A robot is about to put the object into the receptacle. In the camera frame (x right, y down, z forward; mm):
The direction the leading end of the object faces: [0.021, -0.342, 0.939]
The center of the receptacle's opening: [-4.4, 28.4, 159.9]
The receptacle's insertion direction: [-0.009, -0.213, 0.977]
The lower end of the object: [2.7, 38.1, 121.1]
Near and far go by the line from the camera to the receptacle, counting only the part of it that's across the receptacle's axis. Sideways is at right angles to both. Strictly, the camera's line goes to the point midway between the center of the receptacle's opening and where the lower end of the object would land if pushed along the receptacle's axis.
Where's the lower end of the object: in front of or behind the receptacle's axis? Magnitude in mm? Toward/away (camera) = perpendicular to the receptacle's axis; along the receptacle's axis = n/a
Behind, 1 mm
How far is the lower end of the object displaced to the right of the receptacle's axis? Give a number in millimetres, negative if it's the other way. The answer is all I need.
7
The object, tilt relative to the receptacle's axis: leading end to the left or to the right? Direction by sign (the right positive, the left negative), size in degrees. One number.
2
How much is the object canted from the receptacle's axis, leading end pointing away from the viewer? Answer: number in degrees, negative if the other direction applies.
-8
